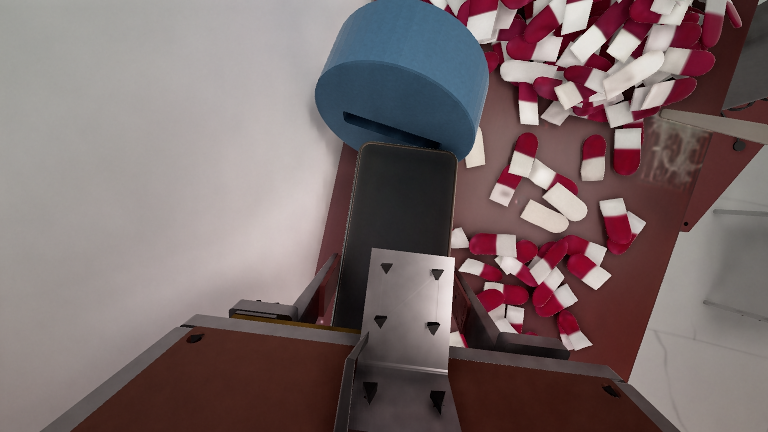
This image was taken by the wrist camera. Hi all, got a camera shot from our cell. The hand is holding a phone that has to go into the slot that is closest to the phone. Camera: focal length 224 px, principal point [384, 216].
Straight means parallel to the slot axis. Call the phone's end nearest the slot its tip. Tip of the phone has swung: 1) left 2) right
1

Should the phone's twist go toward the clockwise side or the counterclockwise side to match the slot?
clockwise

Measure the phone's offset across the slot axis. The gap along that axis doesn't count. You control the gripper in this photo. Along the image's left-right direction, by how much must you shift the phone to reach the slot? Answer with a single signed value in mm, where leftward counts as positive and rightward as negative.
+17 mm

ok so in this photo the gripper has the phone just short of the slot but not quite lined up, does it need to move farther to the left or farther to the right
farther to the left

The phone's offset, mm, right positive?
17 mm

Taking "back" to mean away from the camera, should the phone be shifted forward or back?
forward

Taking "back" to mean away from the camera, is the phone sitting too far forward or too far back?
too far back

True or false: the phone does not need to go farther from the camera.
True
